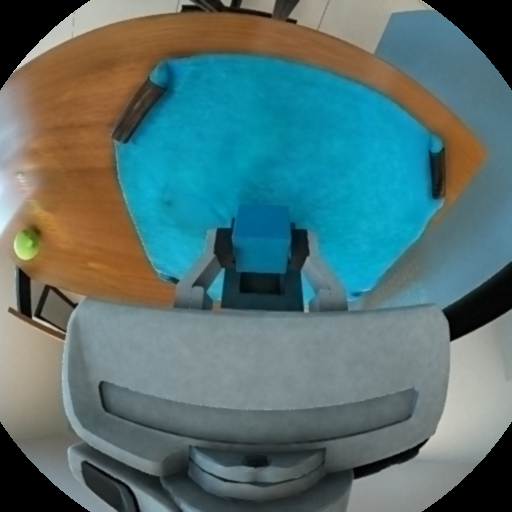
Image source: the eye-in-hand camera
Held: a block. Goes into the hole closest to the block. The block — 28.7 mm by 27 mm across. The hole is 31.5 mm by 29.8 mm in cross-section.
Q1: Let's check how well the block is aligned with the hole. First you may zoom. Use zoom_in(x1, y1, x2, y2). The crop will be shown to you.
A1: zoom_in(210, 170, 350, 310)
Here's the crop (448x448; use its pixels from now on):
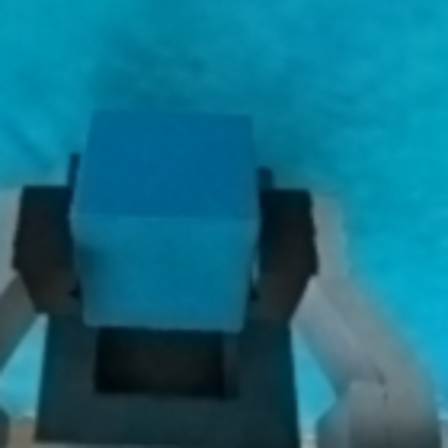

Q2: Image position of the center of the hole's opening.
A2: [166, 335]

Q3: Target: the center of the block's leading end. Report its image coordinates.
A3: [166, 272]

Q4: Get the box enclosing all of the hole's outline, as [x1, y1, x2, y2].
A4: [90, 275, 239, 399]

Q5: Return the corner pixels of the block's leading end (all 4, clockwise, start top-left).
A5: [99, 218], [238, 224], [242, 333], [84, 326]

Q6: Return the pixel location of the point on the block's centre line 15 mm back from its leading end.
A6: [167, 218]

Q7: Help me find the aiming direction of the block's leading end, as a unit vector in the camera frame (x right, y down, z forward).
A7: [0.01, 0.63, 0.78]

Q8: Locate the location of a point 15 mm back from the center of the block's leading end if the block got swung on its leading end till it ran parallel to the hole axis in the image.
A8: [174, 222]

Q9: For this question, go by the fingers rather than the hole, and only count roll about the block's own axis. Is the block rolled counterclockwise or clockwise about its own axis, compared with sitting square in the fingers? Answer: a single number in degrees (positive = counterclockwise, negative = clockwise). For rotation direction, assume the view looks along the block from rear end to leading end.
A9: -2

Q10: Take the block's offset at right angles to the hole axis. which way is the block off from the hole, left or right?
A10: left

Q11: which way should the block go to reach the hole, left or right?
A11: right

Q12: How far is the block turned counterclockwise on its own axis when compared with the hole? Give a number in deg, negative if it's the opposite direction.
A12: -2

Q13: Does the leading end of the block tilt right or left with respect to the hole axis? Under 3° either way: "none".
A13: right

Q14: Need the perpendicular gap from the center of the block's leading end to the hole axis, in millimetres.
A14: 2
